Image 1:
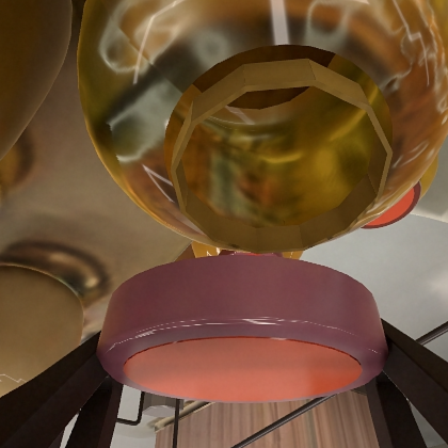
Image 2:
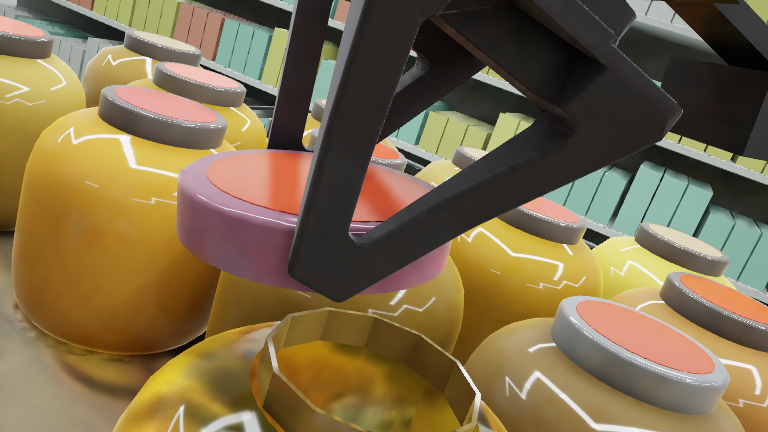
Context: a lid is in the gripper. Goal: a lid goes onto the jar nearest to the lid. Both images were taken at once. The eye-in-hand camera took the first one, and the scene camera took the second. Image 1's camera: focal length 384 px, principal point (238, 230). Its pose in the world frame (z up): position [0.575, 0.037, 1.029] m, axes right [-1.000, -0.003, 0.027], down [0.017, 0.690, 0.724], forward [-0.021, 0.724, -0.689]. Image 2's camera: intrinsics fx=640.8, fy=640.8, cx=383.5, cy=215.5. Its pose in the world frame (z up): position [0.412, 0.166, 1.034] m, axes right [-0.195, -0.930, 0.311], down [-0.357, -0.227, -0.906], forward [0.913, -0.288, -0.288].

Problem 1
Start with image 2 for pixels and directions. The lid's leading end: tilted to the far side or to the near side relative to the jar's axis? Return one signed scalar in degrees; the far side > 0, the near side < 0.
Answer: +1

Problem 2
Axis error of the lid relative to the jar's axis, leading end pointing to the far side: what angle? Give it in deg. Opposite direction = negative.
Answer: +1

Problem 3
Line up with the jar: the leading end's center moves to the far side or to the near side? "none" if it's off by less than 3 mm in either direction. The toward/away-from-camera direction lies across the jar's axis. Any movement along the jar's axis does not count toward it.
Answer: Near side

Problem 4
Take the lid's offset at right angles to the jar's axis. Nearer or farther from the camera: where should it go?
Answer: nearer

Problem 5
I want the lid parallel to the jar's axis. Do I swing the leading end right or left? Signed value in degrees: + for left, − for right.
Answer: +9

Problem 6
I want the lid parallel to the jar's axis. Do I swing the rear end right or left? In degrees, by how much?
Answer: Right, 9°

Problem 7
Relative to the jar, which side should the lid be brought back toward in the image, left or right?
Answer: Right
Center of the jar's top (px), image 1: (280, 184)
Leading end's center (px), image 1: (242, 321)
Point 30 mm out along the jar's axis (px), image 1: (293, 267)
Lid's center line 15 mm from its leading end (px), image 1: (242, 377)
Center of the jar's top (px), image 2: (375, 366)
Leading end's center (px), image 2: (315, 235)
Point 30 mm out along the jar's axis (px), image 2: (410, 270)
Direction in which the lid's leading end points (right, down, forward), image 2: [-0.16, 0.94, 0.30]
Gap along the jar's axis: 29 mm
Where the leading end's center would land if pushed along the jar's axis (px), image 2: (286, 328)
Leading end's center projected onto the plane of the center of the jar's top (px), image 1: (239, 242)

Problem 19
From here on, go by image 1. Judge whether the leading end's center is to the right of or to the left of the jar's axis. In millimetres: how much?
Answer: Left, 14 mm
